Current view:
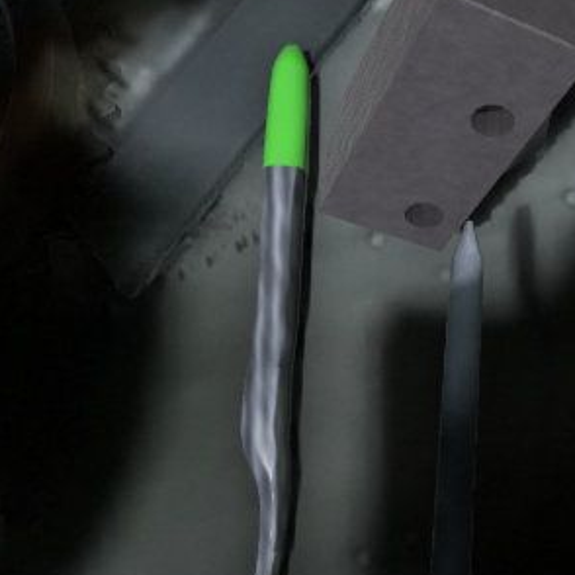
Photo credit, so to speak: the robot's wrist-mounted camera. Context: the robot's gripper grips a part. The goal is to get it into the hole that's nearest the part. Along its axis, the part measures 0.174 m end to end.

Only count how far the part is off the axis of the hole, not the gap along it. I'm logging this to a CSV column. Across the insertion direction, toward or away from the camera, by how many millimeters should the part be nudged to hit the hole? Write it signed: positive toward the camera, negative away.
-4.4
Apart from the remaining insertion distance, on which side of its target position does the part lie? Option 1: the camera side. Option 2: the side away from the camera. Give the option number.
1
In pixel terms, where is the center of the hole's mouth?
(492, 121)
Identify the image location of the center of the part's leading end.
(469, 222)
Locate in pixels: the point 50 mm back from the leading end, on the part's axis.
(455, 518)
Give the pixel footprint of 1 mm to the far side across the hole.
4.0
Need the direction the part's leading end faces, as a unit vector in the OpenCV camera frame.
[0.03, -0.84, 0.55]
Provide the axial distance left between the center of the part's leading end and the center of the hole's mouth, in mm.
27.3 mm
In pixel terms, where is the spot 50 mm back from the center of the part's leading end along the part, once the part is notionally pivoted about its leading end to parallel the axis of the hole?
(455, 518)
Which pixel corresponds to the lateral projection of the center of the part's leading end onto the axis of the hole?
(488, 240)
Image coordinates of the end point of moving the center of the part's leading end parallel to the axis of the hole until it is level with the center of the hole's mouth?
(475, 102)
